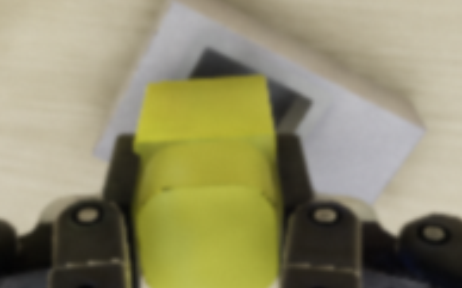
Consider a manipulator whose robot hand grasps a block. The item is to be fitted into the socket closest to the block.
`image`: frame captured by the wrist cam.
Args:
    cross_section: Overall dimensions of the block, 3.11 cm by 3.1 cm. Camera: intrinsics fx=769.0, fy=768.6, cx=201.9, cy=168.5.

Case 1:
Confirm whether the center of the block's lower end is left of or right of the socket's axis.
Left
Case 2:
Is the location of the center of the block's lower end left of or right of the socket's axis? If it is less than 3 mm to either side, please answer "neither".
Left
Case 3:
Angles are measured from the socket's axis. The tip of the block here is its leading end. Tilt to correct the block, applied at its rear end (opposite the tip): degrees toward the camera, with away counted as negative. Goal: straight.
-1.6°
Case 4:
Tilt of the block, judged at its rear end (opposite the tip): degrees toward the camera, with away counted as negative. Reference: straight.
1.6°
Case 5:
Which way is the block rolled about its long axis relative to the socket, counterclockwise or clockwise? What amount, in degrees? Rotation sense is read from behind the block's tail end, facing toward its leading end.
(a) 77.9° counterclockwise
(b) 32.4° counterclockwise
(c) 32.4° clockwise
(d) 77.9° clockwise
b
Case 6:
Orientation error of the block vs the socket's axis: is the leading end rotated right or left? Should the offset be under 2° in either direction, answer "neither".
neither
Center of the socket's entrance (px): x=231, y=123
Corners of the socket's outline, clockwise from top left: x=206, y=45, x=314, y=101, x=254, y=194, x=150, y=146
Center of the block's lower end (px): x=210, y=133
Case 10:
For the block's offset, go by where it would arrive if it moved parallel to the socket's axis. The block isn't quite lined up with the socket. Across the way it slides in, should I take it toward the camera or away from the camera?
toward
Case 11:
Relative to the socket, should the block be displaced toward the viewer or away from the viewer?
Toward the viewer
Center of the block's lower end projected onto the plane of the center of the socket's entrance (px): x=210, y=130
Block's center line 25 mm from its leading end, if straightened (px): x=209, y=177
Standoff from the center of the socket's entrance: 1.5 mm
